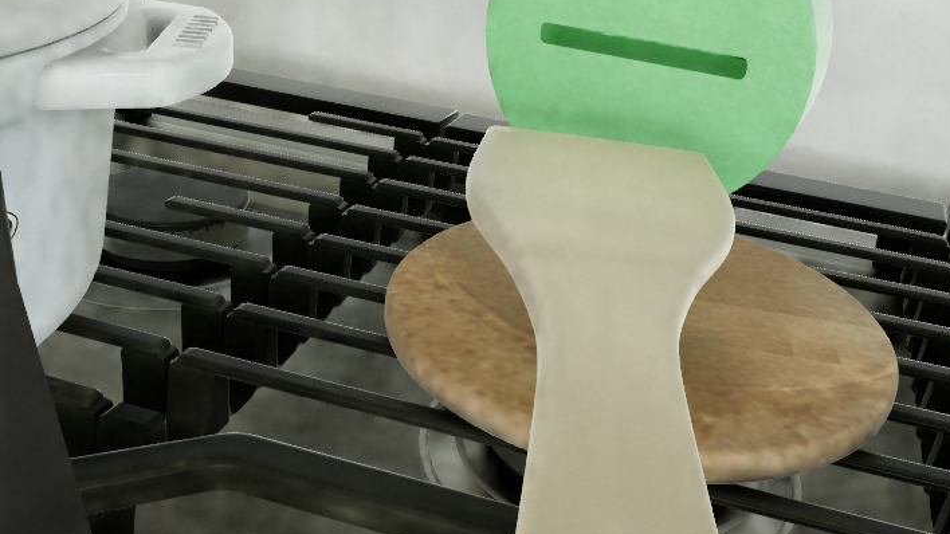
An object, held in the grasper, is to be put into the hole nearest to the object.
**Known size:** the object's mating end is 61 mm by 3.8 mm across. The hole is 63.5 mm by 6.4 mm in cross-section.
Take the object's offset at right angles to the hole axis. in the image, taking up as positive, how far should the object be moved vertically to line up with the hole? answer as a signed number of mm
+19 mm
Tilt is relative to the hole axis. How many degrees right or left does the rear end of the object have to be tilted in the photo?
20° left.
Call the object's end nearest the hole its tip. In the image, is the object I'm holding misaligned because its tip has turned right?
No
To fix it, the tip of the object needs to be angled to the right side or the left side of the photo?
It needs to be angled to the right side.
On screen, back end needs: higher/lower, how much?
Lower, 2°
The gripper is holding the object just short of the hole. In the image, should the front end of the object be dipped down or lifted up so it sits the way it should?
up
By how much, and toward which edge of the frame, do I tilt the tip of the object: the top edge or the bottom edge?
2° toward the top edge
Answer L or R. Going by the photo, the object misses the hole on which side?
L
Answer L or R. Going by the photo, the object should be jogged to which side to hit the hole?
R
